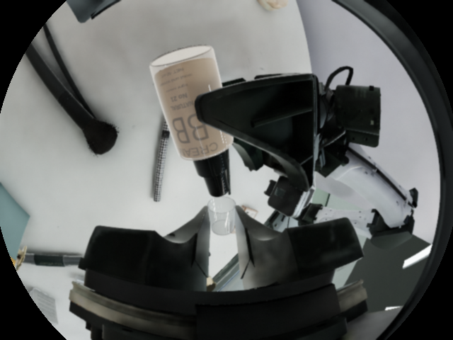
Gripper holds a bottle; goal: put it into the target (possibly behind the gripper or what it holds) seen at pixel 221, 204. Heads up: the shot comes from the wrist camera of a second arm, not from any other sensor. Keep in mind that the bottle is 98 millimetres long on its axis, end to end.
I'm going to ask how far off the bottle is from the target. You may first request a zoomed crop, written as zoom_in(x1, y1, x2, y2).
zoom_in(150, 120, 260, 230)
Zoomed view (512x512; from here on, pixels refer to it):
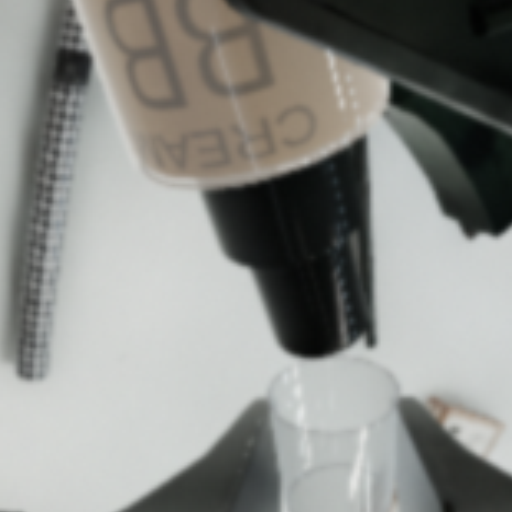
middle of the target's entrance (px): [333, 391]
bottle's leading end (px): [322, 328]
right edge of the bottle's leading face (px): [370, 319]
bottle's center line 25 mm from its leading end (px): [283, 201]
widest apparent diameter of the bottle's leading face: 97 px
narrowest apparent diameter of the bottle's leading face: 60 px
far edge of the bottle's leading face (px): [320, 299]
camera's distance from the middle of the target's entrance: 12.8 cm
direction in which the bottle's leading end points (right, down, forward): [0.21, 0.82, 0.53]
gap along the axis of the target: 11 mm
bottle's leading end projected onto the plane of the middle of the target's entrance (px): [325, 382]
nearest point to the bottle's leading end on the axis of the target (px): [331, 337]
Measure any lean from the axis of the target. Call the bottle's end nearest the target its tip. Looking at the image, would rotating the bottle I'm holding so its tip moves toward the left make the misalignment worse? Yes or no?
No
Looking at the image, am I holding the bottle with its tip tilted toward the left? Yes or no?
No
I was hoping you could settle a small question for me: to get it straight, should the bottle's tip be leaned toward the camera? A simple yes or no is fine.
Yes
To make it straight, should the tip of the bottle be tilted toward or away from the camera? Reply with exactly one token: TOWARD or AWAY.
TOWARD
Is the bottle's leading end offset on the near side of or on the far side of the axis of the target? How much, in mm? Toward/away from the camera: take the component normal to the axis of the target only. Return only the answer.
3 mm to the far side
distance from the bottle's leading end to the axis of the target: 3 mm
